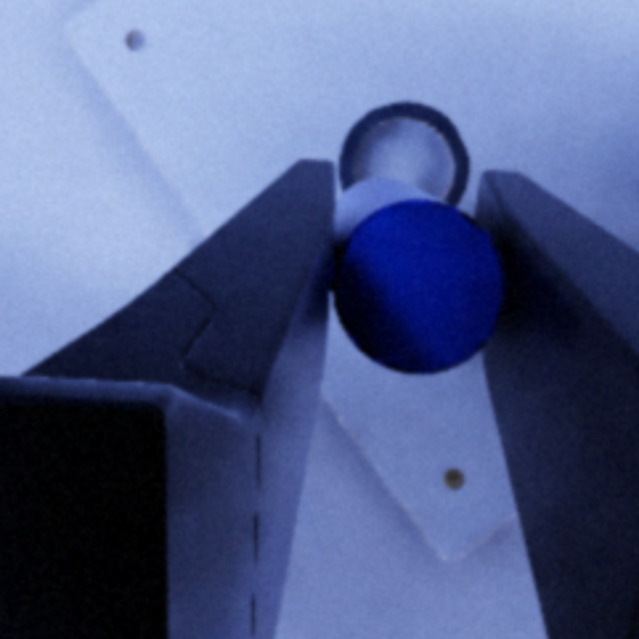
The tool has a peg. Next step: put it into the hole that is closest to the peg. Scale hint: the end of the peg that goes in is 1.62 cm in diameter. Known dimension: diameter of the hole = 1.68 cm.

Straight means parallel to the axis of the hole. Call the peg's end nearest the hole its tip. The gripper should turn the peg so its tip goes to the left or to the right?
So the tip goes to the right.

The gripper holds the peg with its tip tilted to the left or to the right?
The tip is tilted to the left.

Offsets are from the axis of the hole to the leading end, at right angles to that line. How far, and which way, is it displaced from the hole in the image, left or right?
4 mm left

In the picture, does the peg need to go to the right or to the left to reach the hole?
It needs to go to the right.

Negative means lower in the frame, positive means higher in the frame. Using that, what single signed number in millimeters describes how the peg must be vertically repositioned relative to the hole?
+9 mm
